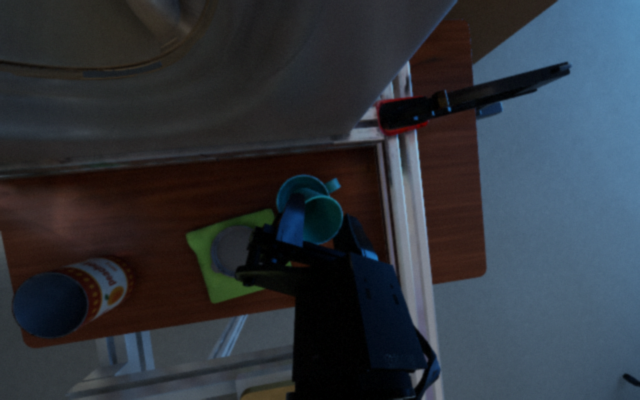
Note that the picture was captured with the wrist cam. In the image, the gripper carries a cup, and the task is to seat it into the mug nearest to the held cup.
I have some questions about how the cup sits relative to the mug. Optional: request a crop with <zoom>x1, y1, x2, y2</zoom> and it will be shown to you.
<zoom>240, 160, 340, 260</zoom>
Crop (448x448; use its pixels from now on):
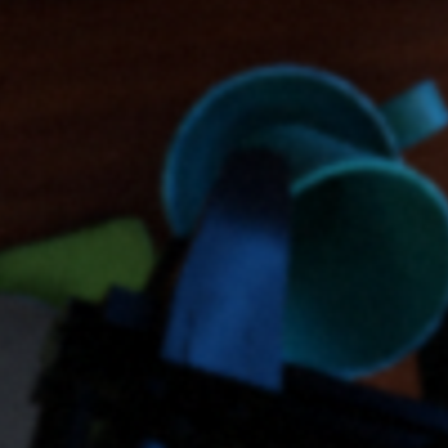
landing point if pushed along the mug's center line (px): x=283, y=185
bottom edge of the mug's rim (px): x=284, y=298
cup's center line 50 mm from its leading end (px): x=349, y=268
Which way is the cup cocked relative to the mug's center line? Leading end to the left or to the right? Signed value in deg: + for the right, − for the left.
-13
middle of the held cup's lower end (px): x=283, y=186
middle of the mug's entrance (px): x=284, y=186
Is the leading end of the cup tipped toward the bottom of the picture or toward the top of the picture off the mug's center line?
up
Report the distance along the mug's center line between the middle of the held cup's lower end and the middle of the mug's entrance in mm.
Hard to tell from nearly end-on: about 0 to 10 mm. A look from the side would help.
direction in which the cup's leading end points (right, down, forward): [-0.32, -0.28, 0.90]
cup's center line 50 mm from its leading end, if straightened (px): x=285, y=197
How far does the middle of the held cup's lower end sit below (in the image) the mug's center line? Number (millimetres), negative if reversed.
-0.2
